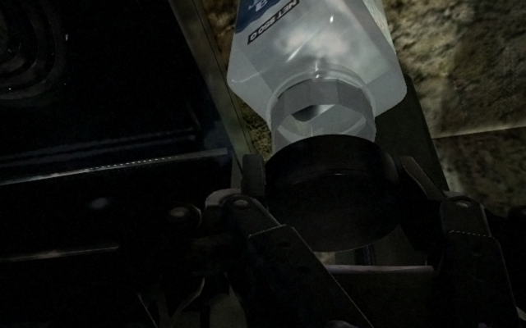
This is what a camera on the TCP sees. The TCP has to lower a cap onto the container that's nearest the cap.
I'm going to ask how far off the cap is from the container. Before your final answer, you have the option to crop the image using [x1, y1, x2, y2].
[210, 40, 430, 260]
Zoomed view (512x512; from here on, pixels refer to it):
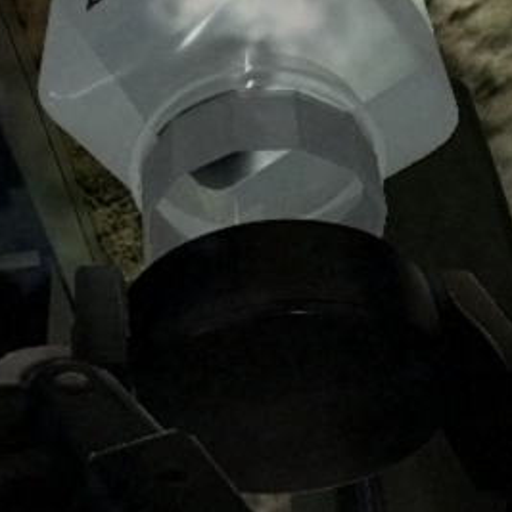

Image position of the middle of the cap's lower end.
(271, 326)

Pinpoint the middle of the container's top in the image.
(262, 235)

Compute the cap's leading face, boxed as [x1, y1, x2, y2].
[116, 217, 430, 410]

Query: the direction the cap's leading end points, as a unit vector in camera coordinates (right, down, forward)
[0.00, -0.77, 0.64]

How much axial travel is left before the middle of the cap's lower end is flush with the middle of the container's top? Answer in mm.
29.4 mm

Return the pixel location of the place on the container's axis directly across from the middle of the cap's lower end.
(273, 352)

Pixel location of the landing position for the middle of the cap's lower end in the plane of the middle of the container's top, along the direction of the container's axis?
(260, 207)

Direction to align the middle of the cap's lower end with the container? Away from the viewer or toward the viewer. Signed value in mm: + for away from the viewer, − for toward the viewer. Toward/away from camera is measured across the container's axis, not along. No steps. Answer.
7.9

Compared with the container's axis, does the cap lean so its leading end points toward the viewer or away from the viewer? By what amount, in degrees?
1 deg toward

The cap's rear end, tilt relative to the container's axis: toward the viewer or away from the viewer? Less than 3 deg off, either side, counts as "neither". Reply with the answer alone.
neither
